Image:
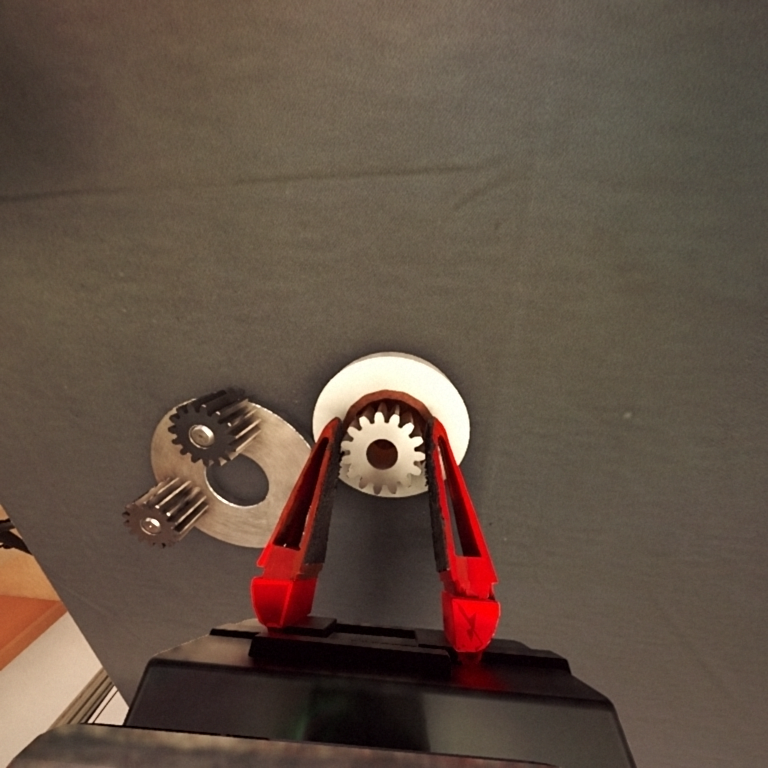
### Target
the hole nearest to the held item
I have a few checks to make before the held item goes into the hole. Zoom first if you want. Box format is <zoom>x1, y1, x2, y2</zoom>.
<zoom>310, 360, 450, 500</zoom>
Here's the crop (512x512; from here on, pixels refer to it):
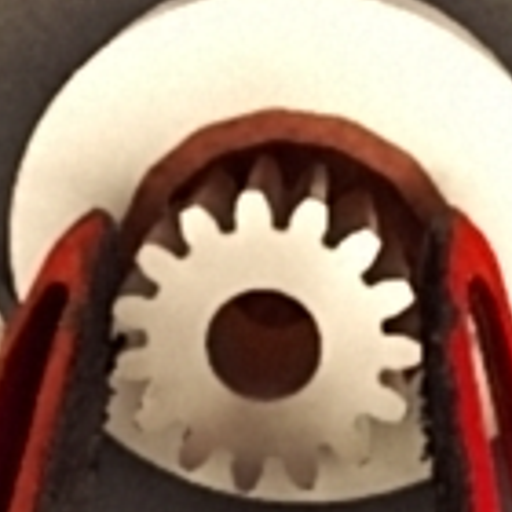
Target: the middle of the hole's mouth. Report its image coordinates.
[288, 273]
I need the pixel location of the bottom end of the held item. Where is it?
[275, 282]
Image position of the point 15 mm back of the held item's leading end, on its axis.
[269, 316]
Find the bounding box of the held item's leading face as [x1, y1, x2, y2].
[149, 156, 406, 406]
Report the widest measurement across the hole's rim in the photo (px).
285
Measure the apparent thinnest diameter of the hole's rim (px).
250
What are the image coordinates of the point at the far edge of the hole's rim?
[273, 392]
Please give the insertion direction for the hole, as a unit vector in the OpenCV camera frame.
[0.08, -0.29, 0.95]
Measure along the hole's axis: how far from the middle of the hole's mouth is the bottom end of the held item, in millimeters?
5.0 mm
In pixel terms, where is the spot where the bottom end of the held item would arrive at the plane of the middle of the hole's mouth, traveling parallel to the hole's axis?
[278, 267]
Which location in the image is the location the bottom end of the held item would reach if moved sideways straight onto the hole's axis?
[286, 288]
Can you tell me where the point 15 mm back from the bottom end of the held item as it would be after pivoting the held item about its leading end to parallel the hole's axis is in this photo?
[268, 335]
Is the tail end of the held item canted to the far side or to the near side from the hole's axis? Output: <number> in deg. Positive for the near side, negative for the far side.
11.4
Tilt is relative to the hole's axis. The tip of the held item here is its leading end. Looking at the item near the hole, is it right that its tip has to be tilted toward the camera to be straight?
Yes
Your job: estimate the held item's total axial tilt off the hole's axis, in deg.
11.5
